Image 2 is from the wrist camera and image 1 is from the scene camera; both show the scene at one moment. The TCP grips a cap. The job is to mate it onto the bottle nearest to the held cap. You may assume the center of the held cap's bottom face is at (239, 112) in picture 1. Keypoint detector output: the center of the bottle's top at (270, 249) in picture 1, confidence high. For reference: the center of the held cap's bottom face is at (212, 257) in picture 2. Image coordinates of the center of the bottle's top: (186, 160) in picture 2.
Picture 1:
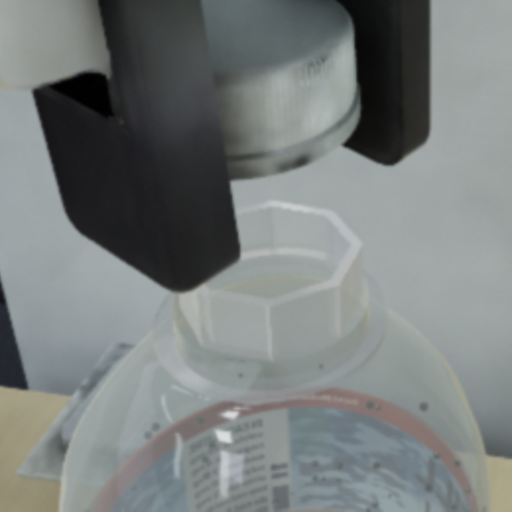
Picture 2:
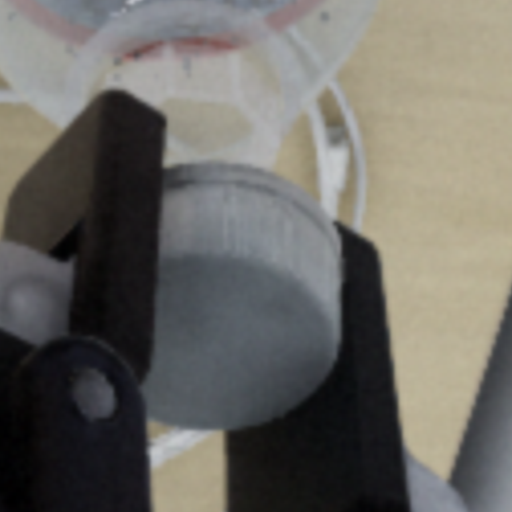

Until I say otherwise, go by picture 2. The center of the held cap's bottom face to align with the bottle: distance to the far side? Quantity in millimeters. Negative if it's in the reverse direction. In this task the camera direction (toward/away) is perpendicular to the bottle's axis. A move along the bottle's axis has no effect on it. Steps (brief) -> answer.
Picture 2: leading end at (212, 257), bottle at (186, 160)
Picture 1: leading end at (239, 112), bottle at (270, 249)
Let g be the gap along the axis, d the offset away from picture 2's camera, and s the offset to the right in picture 2
s ≈ 2.3 mm
In picture 2 it looks 10.5 mm out along the axis: 0.7 g + 0.72 d - 0.01 s = 10.5
In picture 1 it looks -2.7 mm across the axis (right is positive): 0.98 d + 0.17 s = -2.7
Solving: g = 18.3 mm, d = -3.2 mm
=> +3.2
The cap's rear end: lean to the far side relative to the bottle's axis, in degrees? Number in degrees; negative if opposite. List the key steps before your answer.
Leading end at (212, 257)
10 mm back along its center line: (209, 331)
If it were straight, that would be at (217, 331)
The difference has a component of 0.8 px to the near side
At about 6.58 px/mm, that's 0.8 / 6.58 = 0.1 mm
Its rear end leans asin(0.1 / 10) = 1° that way, so its leading end points to the far side
=> -1
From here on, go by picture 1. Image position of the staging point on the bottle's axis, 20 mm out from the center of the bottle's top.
(262, 109)
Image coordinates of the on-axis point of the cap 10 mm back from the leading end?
(231, 37)
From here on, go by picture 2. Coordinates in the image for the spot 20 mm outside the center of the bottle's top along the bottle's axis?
(193, 291)
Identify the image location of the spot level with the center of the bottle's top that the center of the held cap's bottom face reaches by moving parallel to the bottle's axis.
(204, 139)
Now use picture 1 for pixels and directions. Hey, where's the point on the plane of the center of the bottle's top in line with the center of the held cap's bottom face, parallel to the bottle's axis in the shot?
(248, 238)
